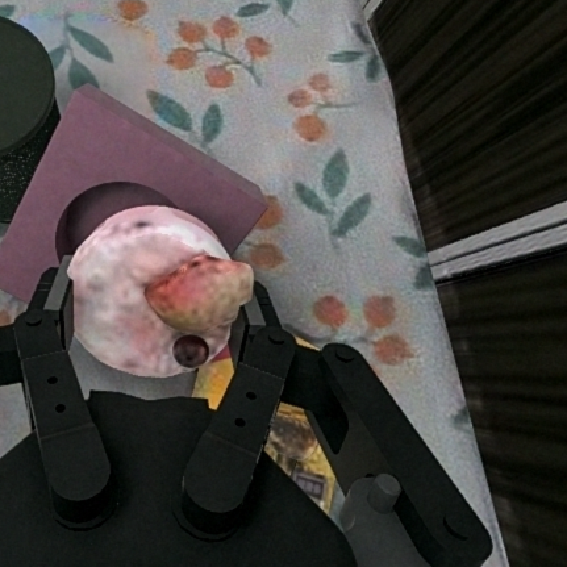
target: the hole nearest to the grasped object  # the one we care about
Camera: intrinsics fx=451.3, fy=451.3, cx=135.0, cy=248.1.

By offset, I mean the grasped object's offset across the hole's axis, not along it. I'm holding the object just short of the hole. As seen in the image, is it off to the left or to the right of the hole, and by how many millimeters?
To the right, 15.8 mm

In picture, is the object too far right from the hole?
Yes

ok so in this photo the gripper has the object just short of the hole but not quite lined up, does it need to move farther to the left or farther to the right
farther to the left

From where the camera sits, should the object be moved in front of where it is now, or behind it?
behind

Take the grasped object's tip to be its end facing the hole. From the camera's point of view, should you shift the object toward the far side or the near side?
The far side

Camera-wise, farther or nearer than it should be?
Nearer
